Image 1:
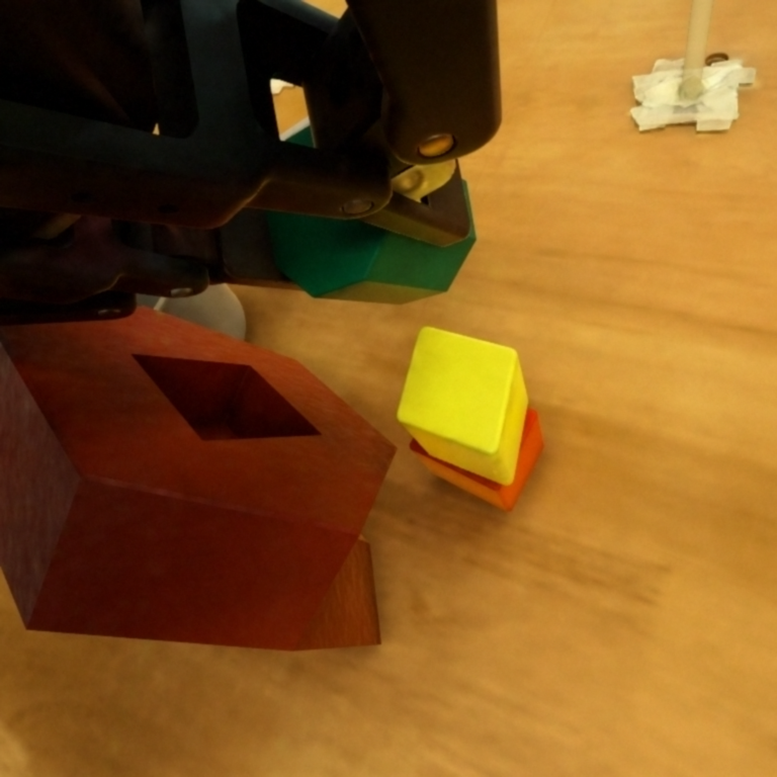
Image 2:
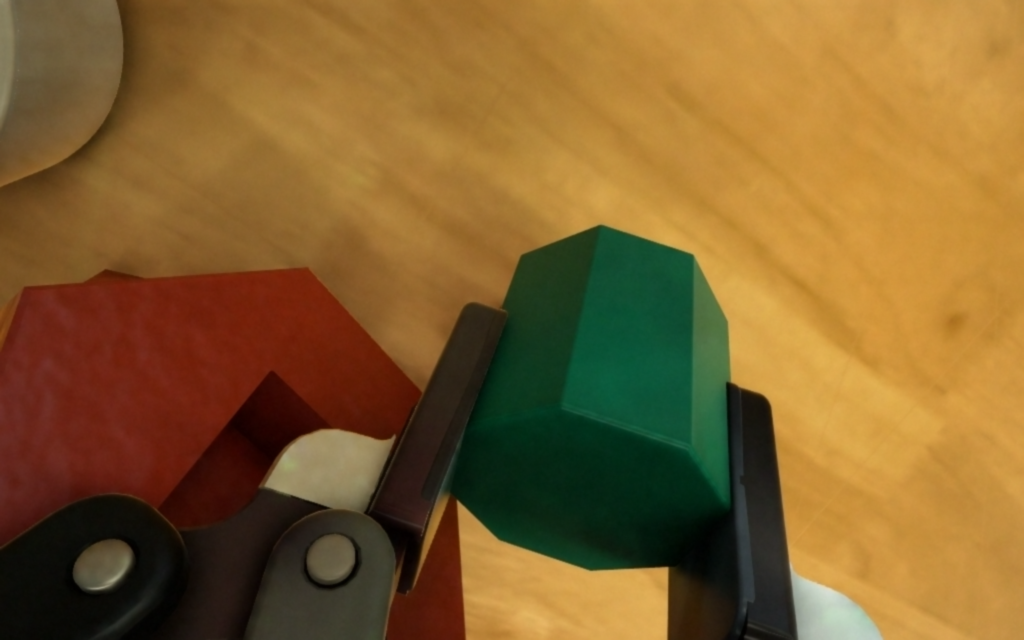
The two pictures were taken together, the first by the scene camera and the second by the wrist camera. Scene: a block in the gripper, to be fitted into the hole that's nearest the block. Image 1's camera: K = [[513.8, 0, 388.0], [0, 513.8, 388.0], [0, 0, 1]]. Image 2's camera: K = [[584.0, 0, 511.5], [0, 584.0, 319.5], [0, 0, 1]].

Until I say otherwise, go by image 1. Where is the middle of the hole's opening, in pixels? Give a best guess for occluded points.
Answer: [230, 396]
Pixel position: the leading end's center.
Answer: [342, 286]
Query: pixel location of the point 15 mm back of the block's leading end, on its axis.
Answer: [366, 234]
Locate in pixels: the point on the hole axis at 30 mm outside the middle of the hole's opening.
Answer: [274, 297]
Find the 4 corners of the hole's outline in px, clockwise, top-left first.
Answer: [130, 353], [250, 365], [322, 435], [202, 440]
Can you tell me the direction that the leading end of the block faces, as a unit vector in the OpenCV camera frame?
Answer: [-0.45, 0.80, 0.40]
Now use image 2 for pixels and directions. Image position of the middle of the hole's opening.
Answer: [292, 511]
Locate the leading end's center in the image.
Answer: [500, 417]
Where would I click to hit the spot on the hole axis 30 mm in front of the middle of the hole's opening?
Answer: [410, 469]
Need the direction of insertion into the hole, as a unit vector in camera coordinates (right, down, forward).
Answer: [-0.80, 0.37, 0.47]
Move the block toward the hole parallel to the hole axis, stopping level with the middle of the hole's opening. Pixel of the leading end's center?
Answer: [348, 473]
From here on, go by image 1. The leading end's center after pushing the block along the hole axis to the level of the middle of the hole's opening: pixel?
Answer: [283, 409]
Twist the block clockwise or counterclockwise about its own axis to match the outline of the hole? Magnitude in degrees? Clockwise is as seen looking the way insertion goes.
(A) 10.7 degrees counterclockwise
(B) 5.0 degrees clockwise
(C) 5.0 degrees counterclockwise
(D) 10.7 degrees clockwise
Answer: B
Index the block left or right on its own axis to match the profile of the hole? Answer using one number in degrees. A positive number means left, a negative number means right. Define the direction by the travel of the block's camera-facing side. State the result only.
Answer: 5.0
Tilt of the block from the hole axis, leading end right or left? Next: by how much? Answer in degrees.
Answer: right, 0.6 degrees
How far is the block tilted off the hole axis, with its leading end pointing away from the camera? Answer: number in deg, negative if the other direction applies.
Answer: 7.0
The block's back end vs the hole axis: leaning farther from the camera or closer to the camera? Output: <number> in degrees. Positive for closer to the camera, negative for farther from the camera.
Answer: 7.0
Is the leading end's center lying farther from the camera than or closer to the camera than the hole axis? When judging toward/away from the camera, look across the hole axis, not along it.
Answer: farther
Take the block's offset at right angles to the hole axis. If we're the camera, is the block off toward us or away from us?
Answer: away from us
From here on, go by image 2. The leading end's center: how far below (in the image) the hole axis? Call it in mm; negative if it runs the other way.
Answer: -3
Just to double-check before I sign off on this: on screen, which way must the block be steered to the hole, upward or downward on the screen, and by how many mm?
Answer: Downward, 3 mm
